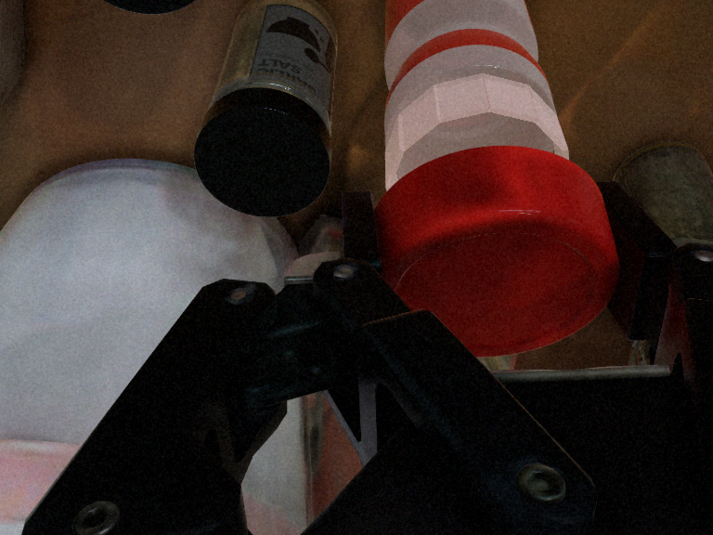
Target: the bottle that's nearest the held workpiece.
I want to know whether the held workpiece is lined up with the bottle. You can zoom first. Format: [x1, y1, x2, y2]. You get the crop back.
[300, 0, 660, 360]
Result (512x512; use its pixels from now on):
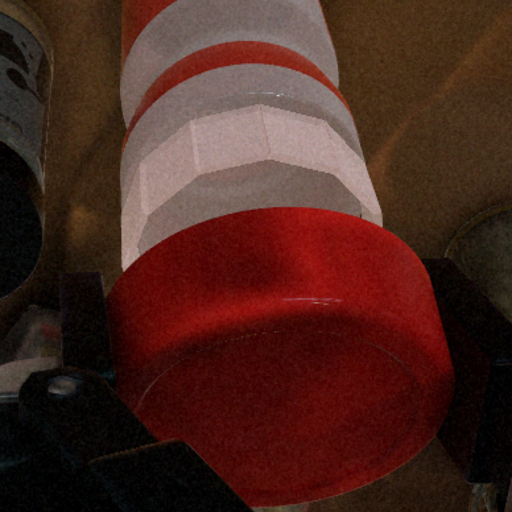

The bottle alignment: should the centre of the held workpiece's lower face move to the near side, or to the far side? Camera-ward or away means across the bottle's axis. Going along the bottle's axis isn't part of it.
Far side

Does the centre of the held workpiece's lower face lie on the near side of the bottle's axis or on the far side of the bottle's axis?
Near side

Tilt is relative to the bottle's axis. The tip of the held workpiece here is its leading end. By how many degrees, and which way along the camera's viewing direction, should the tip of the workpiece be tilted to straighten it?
7° away from the camera

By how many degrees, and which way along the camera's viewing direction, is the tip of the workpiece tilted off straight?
7° toward the camera

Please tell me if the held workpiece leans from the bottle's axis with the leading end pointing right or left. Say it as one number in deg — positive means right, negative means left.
1

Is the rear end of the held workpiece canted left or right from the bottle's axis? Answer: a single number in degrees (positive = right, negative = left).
-1

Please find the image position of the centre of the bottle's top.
[253, 266]

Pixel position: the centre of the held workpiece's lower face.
[262, 328]

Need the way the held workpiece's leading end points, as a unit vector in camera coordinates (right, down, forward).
[0.01, -0.79, 0.62]

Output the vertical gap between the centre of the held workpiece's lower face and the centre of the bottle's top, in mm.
21.2 mm

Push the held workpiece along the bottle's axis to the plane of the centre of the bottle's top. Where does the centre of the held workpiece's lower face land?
[248, 250]

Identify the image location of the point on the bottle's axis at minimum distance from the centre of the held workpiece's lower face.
[266, 344]

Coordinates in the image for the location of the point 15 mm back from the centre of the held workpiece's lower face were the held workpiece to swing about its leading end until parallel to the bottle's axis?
[273, 393]

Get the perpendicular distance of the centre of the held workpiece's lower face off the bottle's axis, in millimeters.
3.9 mm
